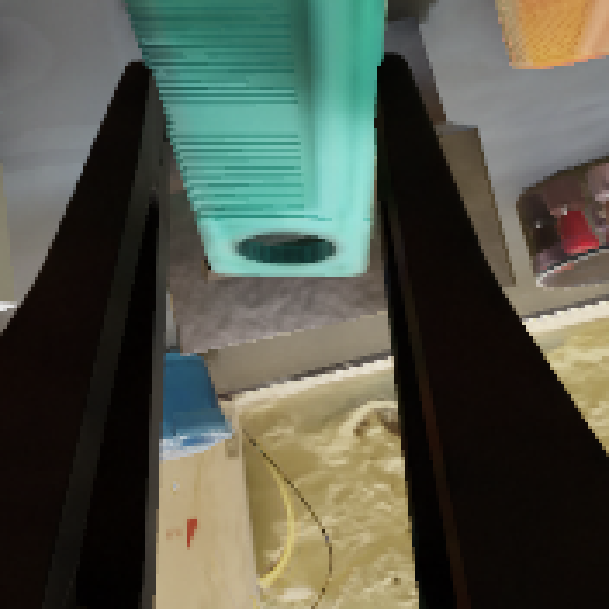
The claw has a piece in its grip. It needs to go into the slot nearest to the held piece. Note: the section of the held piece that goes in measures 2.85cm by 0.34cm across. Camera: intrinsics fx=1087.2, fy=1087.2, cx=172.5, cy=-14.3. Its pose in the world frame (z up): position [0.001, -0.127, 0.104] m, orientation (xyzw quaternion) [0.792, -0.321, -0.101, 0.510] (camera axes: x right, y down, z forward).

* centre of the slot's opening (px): [273, 256]
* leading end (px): [289, 267]
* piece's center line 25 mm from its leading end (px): [282, 221]
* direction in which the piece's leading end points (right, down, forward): [0.14, 0.52, 0.84]

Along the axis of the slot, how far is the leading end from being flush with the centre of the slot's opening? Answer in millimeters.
Hard to tell when looking along the axis: roughly 12 to 36 mm. A side view would help.
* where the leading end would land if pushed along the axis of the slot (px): [287, 254]
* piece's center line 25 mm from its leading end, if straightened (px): [294, 292]
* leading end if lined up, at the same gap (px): [275, 269]

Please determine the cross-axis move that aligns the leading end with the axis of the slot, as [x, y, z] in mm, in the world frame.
[-2.3, 1.4, -0.1]

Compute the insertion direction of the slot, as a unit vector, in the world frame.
[-0.46, -0.81, -0.36]

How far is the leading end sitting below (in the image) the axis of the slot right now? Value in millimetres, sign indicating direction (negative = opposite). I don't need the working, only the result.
-0.5

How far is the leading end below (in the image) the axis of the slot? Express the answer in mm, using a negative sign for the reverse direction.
-0.5

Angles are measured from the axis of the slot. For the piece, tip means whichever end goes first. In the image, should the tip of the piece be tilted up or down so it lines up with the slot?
up

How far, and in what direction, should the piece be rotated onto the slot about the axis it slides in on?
12.2 degrees counterclockwise

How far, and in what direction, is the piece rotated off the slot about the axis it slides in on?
12.2 degrees clockwise

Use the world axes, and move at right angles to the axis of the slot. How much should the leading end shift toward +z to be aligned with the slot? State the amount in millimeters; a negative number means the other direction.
-0.1

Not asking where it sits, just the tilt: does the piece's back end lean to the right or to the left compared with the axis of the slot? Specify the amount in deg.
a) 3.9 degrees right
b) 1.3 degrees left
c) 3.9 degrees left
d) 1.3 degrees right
c

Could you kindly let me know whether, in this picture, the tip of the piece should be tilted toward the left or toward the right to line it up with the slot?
The tip should be tilted toward the left.

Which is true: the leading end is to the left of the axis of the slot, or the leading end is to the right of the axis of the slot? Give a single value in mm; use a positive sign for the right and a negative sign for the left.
+2.7
